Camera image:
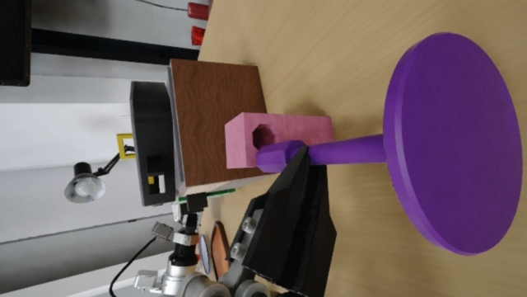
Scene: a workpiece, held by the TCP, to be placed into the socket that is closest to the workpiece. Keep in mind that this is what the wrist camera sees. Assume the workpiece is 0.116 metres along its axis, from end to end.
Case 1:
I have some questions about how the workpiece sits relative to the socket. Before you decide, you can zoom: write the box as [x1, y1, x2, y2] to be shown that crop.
[240, 100, 360, 220]
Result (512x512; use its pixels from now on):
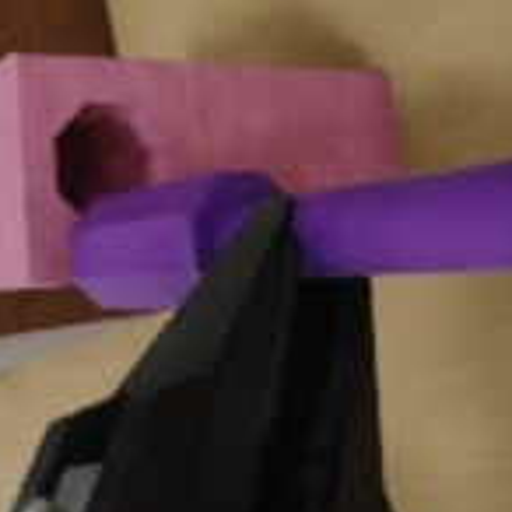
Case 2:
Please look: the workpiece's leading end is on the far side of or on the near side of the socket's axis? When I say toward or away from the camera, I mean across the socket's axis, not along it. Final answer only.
Near side
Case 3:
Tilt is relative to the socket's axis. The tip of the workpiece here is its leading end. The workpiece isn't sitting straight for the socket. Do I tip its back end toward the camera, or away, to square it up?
Away
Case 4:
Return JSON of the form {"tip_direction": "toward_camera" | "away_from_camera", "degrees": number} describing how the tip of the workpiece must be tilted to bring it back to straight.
{"tip_direction": "toward_camera", "degrees": 2}
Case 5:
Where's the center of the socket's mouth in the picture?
(113, 165)
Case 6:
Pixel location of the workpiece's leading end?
(117, 252)
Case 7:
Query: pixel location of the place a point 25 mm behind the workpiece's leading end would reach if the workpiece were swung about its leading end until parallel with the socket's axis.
(196, 241)
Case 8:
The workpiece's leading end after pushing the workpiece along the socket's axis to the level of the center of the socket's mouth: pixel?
(110, 253)
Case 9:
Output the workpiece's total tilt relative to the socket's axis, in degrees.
2
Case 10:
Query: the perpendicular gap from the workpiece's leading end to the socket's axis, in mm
15.1
